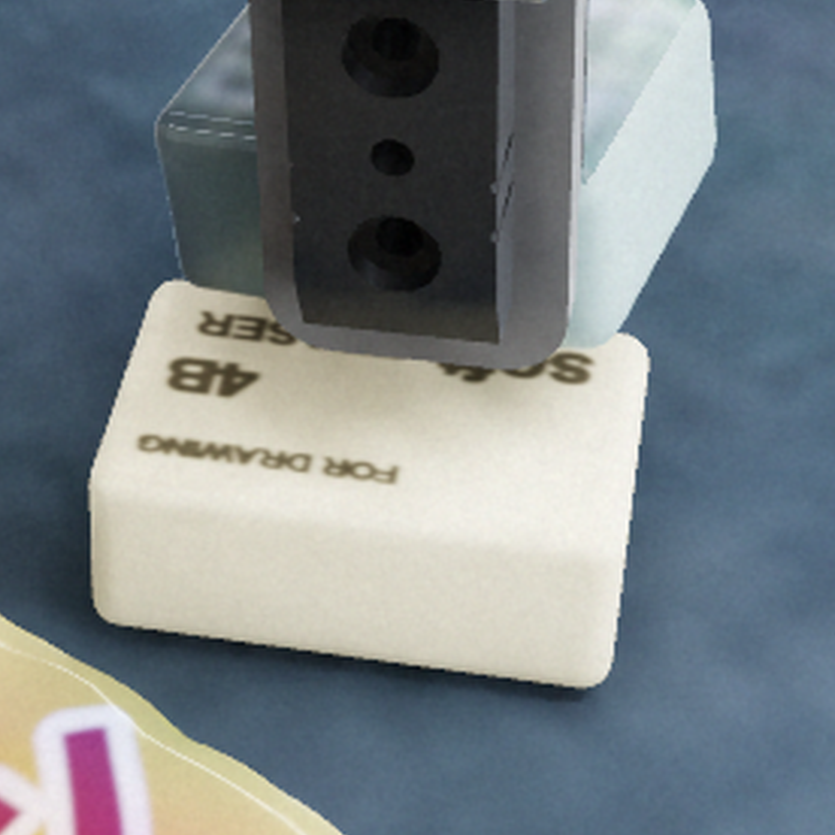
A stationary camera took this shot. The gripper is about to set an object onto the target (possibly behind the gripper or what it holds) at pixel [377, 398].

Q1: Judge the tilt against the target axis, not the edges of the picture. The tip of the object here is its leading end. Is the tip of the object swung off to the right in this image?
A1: Yes.
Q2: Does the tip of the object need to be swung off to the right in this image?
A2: No.
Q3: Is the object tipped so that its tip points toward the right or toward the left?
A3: Its tip points toward the right.
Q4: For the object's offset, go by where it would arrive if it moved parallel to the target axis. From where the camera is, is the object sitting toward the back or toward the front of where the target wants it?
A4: back
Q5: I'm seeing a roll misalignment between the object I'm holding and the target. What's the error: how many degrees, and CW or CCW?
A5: 14° CW
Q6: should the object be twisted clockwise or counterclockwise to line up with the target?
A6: counterclockwise
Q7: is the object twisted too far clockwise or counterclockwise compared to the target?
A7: clockwise
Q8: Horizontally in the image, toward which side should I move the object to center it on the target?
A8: The left.
